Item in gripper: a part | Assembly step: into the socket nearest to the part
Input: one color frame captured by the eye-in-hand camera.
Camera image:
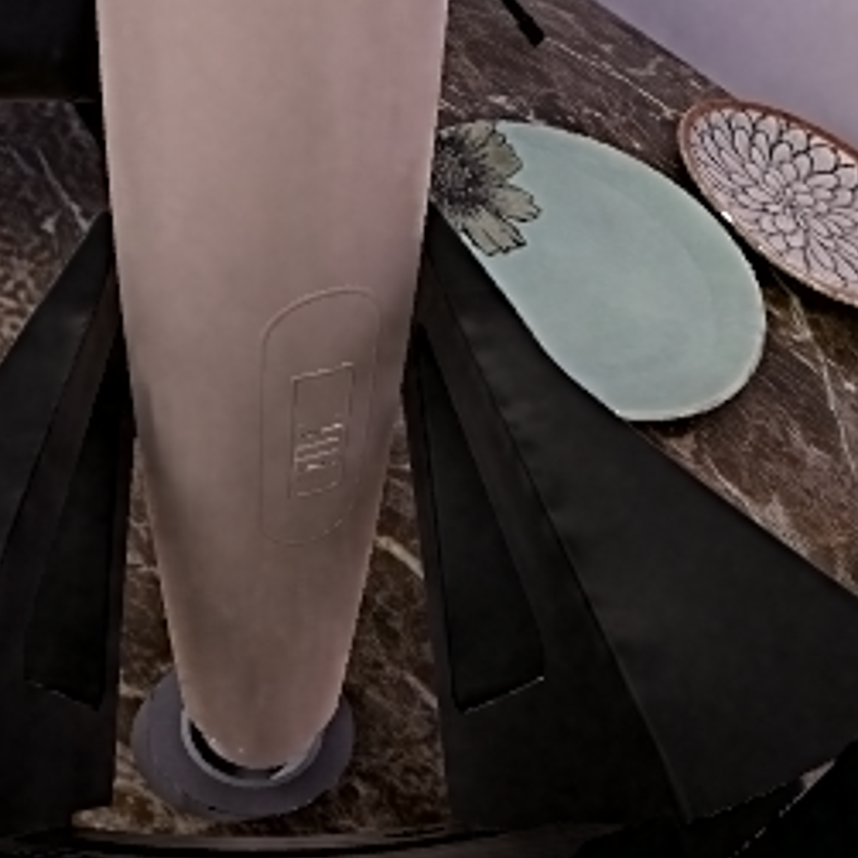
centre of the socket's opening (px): [253, 726]
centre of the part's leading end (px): [259, 723]
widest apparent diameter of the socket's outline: 126 px
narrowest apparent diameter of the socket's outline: 105 px
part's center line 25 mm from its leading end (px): [260, 682]
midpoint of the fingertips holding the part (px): [266, 247]
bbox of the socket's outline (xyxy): [189, 674, 315, 780]
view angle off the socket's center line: 16 degrees

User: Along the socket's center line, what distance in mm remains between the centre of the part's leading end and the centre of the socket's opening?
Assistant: Can't tell exactly at this size: probably 0 to 14 mm. A closer look would help.
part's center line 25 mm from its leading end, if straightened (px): [289, 705]
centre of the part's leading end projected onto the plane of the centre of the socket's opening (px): [253, 727]

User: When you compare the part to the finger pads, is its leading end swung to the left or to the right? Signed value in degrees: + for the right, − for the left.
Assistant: -1

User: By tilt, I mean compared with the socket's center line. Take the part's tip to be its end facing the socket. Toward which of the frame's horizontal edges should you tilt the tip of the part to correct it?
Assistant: Toward the top edge

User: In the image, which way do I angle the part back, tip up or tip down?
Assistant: Tip up

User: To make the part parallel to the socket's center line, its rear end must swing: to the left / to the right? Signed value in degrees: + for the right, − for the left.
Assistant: 12

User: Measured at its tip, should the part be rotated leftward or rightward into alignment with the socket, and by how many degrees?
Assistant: Leftward, 12°
